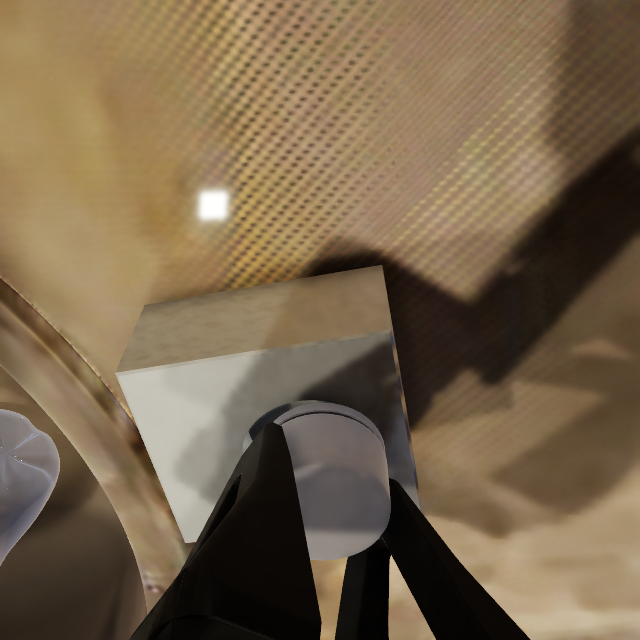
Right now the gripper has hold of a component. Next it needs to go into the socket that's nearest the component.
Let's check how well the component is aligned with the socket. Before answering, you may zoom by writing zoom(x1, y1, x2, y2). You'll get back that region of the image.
zoom(170, 330, 440, 600)
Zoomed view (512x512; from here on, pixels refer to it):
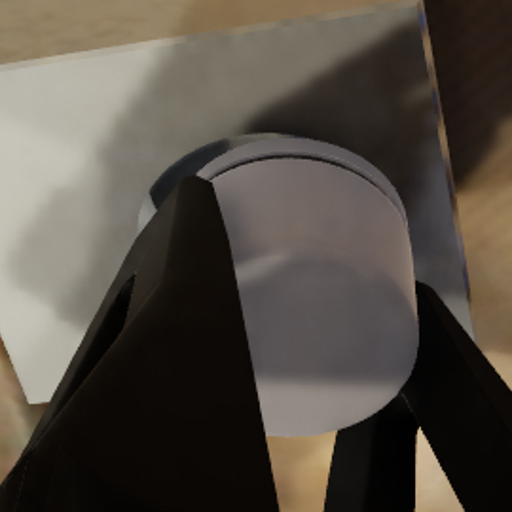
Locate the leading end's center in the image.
(290, 230)
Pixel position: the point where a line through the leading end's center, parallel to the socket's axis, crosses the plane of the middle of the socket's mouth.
(290, 218)
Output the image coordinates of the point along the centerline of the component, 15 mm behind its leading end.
(288, 312)
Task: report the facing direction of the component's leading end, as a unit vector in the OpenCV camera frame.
[0.02, -0.51, 0.86]
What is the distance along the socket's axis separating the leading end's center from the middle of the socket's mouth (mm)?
2
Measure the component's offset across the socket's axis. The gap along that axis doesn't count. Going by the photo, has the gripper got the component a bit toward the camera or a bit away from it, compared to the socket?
A bit toward the camera, 4 mm.
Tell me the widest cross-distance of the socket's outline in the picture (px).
264
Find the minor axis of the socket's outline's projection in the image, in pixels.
200
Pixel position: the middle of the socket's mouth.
(269, 239)
